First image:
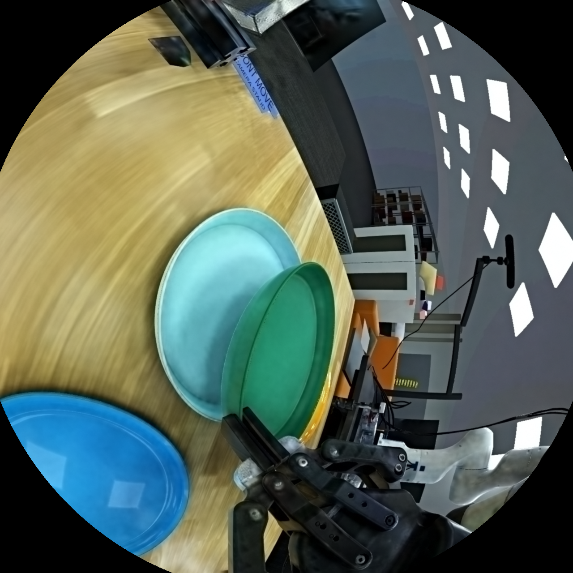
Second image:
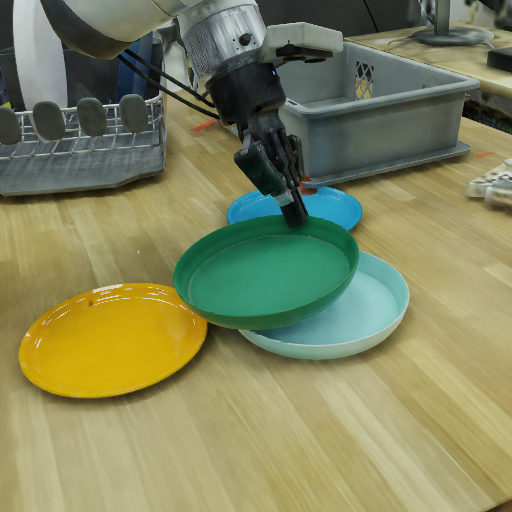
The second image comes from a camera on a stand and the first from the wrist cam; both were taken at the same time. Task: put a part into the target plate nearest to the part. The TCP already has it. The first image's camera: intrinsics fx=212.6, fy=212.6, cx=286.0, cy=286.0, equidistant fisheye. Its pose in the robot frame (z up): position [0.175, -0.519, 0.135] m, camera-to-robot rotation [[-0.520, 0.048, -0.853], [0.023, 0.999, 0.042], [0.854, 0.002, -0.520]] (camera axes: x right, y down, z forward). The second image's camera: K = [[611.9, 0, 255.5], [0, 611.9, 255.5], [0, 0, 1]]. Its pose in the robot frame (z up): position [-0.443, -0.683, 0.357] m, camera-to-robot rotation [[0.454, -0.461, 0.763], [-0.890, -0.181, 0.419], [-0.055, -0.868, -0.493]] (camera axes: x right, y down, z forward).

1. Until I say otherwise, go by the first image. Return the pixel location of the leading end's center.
(283, 362)
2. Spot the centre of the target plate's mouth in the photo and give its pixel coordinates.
(261, 318)
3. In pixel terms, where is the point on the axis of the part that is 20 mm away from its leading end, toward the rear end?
(303, 367)
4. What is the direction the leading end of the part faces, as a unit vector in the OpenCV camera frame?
[-0.89, -0.09, 0.45]
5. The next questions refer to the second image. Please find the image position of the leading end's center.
(268, 278)
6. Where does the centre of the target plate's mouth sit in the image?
(314, 288)
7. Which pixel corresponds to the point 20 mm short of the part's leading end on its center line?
(265, 261)
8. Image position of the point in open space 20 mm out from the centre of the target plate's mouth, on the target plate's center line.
(314, 271)
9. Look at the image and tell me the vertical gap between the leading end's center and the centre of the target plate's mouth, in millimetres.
11.0 mm
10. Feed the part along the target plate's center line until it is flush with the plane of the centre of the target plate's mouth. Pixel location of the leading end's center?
(268, 287)
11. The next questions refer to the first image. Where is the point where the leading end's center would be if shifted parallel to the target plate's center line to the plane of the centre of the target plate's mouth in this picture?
(273, 360)
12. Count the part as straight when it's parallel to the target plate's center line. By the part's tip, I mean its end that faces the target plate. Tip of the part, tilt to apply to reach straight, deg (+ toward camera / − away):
-6°
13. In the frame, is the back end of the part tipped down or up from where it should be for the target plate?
down
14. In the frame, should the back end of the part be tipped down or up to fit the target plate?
up
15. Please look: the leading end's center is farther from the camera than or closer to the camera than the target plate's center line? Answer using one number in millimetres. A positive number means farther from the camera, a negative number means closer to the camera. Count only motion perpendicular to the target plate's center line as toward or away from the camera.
30.1
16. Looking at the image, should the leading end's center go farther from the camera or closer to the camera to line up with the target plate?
closer
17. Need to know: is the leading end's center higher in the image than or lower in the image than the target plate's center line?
lower
